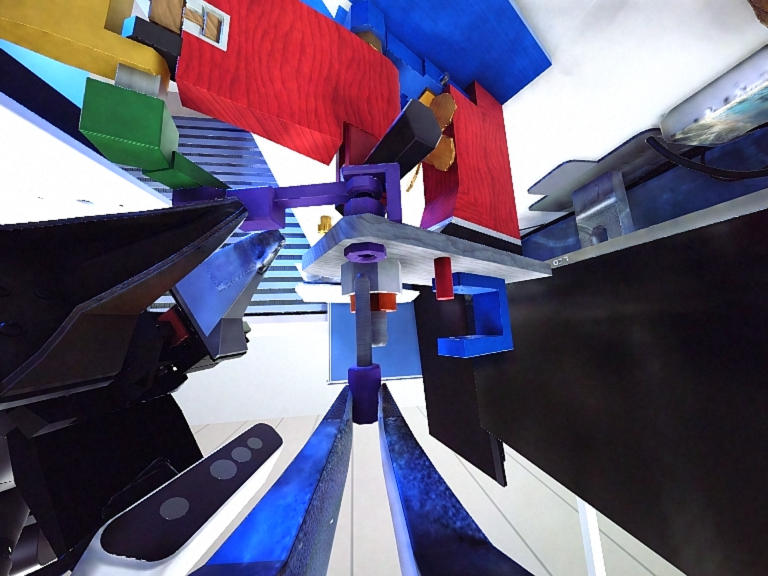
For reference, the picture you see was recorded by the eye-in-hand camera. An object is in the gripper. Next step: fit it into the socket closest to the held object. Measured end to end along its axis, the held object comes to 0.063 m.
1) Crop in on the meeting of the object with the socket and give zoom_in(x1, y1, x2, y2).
zoom_in(310, 220, 410, 320)
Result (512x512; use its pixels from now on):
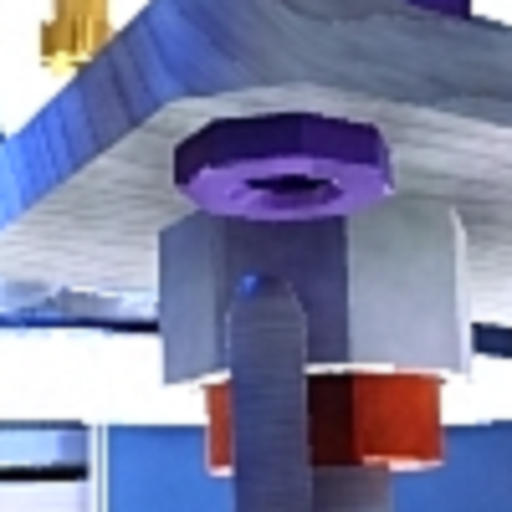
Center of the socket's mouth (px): (285, 192)
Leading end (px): (264, 276)
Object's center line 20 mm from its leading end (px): (271, 496)
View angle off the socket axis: 73 degrees
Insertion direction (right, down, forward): [-0.04, -0.99, 0.16]
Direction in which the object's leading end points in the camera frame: [-0.05, -0.99, 0.15]
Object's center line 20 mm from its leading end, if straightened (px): (269, 496)
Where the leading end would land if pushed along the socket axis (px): (262, 207)
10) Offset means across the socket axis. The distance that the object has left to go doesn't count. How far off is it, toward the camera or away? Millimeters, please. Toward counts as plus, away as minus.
-4.5 mm
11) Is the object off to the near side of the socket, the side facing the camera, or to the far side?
far
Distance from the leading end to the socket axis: 5.0 mm
